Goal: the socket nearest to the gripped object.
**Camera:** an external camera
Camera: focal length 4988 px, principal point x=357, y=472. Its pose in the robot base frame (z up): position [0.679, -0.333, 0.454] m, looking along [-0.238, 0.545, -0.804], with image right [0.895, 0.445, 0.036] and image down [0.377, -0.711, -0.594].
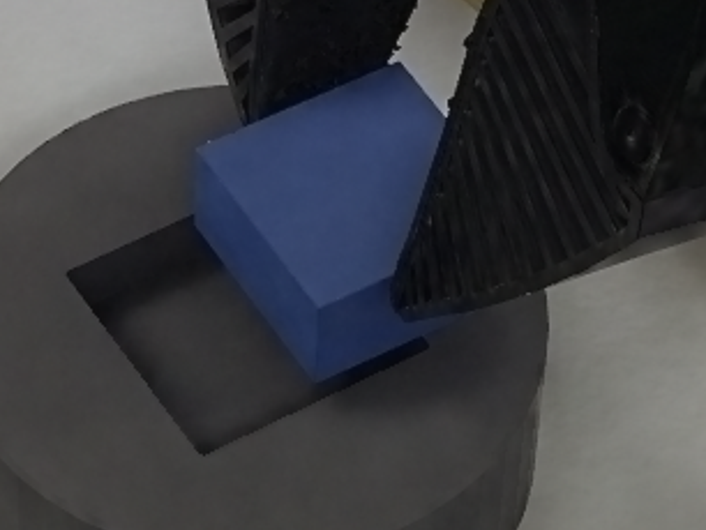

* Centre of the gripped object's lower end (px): x=355, y=258
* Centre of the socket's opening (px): x=246, y=309
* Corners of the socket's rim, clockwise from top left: x=63, y=272, x=290, y=169, x=431, y=347, x=200, y=456
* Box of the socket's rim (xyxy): [63, 169, 431, 456]
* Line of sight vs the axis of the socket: 38 deg
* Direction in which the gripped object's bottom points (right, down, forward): [-0.03, 0.61, 0.79]
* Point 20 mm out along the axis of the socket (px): x=250, y=183
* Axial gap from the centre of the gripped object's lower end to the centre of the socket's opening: 3.2 mm
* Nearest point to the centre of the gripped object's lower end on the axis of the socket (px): x=247, y=290
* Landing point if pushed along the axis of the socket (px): x=354, y=278
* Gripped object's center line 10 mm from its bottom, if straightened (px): x=359, y=195
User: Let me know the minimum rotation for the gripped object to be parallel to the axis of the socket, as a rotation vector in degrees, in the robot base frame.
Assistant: [1, 1, 0]
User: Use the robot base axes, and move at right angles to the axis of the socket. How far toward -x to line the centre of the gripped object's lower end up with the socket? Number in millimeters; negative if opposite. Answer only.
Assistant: 7.8
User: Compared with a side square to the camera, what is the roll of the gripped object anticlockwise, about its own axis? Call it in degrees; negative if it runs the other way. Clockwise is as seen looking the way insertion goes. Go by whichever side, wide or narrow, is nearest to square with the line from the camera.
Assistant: 33
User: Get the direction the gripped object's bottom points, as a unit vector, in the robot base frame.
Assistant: [0.01, -0.02, -1.00]
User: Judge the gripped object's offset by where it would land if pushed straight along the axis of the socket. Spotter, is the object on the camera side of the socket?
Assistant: No
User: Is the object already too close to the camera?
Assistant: No
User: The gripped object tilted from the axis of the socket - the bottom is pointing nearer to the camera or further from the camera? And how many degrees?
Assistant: Nearer, 1 deg
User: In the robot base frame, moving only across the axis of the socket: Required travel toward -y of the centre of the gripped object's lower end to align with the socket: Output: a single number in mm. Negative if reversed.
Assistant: 8.8
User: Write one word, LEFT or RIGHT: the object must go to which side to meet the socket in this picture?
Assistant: LEFT
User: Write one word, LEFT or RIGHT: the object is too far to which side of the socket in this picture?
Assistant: RIGHT
